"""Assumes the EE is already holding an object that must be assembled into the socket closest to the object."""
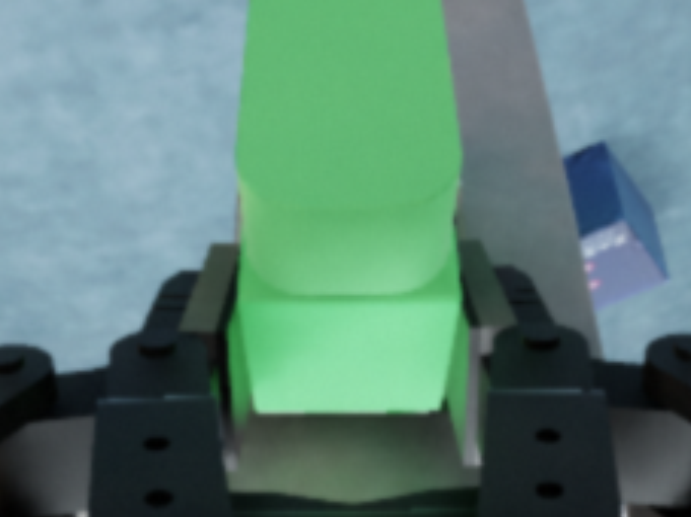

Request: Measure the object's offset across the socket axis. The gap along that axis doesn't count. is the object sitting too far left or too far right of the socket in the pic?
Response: too far left
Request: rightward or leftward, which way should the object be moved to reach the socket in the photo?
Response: rightward
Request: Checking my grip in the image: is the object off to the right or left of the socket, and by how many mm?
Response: Left, 7.8 mm
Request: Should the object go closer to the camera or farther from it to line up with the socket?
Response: Farther
